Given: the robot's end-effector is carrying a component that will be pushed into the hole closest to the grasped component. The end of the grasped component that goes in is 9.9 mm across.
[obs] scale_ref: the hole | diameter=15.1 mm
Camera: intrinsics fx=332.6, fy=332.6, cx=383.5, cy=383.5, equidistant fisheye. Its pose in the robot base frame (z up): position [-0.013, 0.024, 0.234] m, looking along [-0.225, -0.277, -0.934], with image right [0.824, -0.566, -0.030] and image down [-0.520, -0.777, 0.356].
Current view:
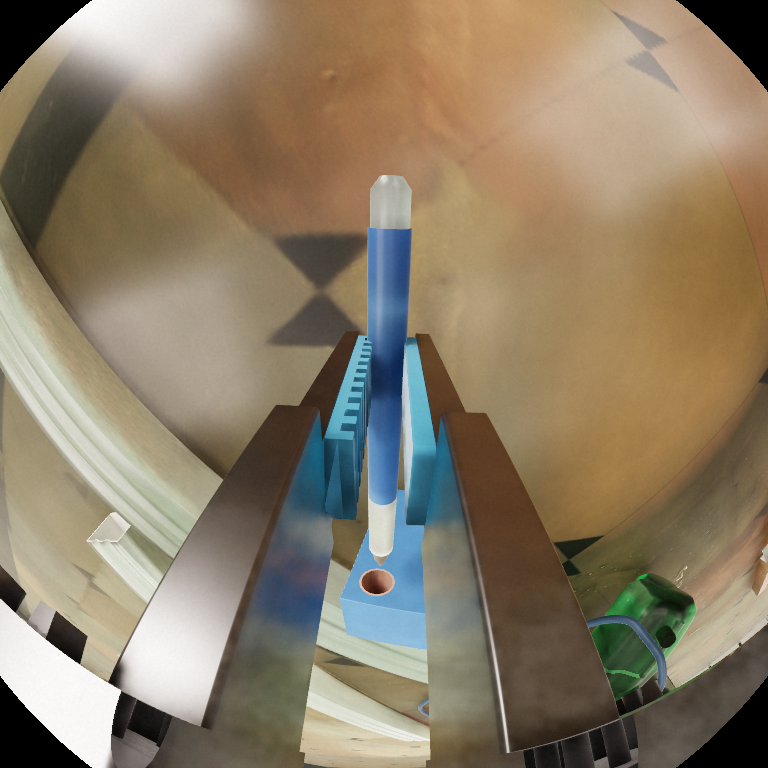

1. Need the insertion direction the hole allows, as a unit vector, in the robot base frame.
[-0.56, -0.83, 0.00]
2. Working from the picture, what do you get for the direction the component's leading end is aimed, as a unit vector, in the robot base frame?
[-0.58, -0.80, -0.16]
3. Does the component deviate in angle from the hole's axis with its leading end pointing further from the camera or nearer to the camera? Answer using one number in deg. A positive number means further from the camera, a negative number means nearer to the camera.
9
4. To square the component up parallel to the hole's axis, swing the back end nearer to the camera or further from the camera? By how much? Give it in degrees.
Further, 9 degrees
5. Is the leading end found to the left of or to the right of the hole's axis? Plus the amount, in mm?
Right, 1.9 mm
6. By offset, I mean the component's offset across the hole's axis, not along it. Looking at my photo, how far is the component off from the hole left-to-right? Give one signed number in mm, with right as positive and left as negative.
+1.9 mm
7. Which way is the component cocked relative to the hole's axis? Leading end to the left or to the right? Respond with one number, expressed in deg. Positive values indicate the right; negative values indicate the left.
-1
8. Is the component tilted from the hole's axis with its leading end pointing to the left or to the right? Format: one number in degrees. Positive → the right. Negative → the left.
-1
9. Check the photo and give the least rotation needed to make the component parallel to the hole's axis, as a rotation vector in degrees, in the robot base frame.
[-8, 5, 2]
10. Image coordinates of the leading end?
[380, 565]
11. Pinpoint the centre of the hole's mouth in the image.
[377, 581]
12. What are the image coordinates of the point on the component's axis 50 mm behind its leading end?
[382, 497]
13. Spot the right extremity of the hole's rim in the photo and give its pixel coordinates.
[392, 581]
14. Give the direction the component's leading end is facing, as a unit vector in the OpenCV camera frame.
[-0.02, 0.87, 0.50]
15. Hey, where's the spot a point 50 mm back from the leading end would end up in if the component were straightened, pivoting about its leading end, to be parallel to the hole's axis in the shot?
[378, 482]
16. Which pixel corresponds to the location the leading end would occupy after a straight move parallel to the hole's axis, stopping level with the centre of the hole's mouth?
[380, 581]
